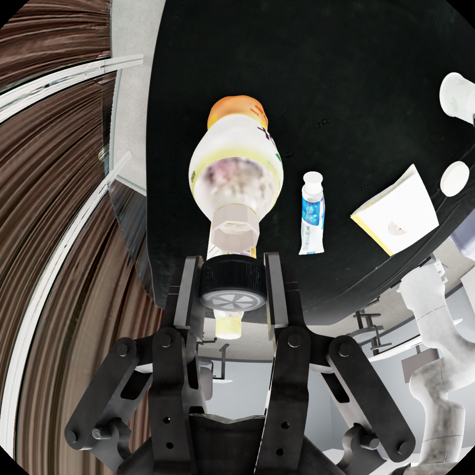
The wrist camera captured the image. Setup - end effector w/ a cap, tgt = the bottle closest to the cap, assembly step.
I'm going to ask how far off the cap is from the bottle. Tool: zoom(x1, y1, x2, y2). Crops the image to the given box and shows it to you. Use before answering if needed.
zoom(170, 190, 300, 320)
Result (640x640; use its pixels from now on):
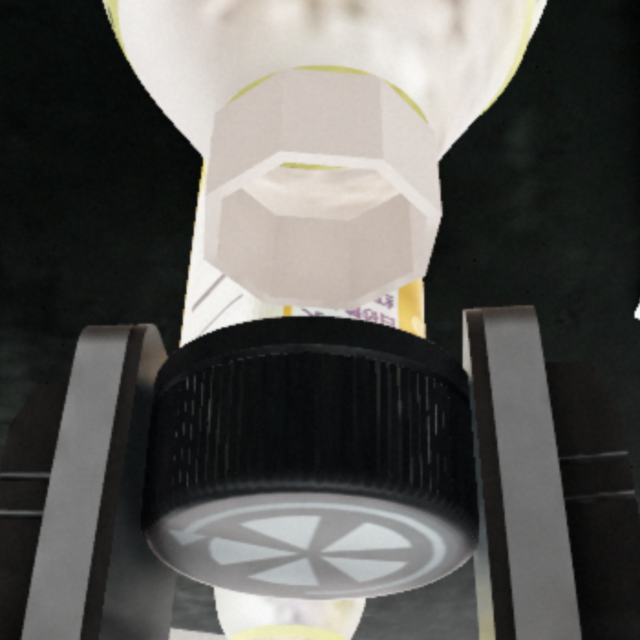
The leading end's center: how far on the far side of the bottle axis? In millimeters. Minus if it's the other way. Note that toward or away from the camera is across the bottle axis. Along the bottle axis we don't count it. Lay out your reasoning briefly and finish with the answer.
Leading end at (313, 400), bottle at (320, 238)
Gap along the axis ≈ 16.1 mm
Pushed straight on, it lands at (317, 275)
Its miss has a component of 37.1 px away from the camera
Scale that way ≈ 6.09 px/mm
Offset = 37.1 / 6.09 = 6.1 mm
So: 6.1
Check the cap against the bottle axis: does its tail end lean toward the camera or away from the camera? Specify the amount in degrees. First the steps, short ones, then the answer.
If it were straight, the cap would be seen about 57° from end-on
It's seen about 62° from end-on
Its tail end leans 62 - 57 = 5° away from the camera, so its leading end points toward the camera
So: away, 5°
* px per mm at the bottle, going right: 9.6
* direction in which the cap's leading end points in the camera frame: [0.01, -0.80, 0.61]
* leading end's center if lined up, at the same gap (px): (316, 366)
